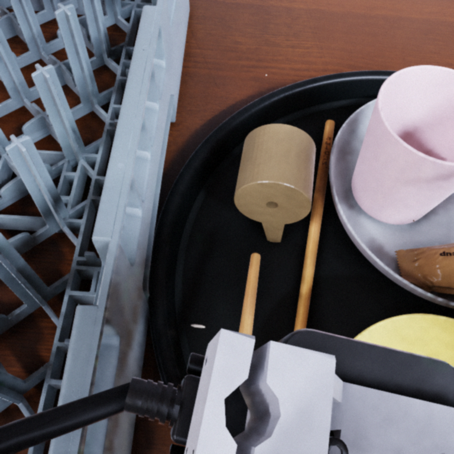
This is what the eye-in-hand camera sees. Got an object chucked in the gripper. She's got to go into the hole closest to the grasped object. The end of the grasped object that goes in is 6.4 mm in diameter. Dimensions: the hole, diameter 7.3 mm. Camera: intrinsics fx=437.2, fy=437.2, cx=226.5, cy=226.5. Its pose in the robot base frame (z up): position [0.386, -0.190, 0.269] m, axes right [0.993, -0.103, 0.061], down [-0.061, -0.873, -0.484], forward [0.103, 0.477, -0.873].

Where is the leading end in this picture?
(255,254)
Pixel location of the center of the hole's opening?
(272,204)
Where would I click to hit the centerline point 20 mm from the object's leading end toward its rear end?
(251,285)
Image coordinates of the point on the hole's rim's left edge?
(265,204)
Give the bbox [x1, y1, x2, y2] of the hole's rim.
[265, 201, 278, 208]
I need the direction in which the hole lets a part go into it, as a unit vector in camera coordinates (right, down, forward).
[0.16, -0.86, 0.49]
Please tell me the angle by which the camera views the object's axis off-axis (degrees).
56
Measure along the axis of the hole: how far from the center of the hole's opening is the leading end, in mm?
33 mm
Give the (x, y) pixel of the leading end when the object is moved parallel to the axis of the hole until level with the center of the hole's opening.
(262,205)
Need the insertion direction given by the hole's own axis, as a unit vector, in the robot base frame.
[0.26, 0.97, 0.00]
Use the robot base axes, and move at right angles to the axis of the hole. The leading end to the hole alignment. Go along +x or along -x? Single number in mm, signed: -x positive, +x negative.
-5
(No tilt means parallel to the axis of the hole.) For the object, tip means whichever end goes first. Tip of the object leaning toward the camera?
No
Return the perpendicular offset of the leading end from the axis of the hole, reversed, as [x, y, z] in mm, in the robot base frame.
[4.9, -1.3, 2.6]
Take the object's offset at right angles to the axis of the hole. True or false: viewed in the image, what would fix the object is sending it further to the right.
True
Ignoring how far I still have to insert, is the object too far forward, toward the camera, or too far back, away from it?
It's too far back.
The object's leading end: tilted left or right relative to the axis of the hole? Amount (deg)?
1 deg left
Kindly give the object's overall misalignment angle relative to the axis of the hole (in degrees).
7
